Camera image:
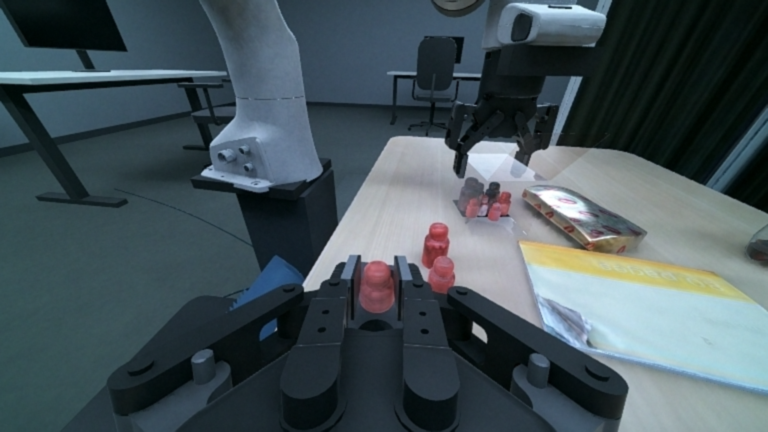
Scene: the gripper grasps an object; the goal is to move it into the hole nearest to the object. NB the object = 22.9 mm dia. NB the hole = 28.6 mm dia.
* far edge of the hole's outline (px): (376, 319)
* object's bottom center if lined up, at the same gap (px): (376, 312)
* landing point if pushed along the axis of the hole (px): (376, 323)
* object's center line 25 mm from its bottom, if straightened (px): (377, 270)
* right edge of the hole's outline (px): (396, 337)
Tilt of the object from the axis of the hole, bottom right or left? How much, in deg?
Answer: 0.0°
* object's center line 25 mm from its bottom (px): (377, 272)
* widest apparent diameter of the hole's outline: 42 px
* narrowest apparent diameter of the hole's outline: 39 px
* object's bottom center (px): (376, 298)
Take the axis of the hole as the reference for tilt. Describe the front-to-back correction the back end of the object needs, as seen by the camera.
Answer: Leaning away from the camera
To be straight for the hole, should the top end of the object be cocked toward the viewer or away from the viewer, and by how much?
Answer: Away from the viewer, 3.4°
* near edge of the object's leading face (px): (376, 313)
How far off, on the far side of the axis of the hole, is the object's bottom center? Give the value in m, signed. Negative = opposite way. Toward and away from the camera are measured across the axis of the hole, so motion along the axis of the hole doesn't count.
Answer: 0.0107
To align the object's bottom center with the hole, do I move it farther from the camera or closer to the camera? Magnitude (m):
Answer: closer, 0.0107 m
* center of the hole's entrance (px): (375, 337)
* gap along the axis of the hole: 0.0270 m
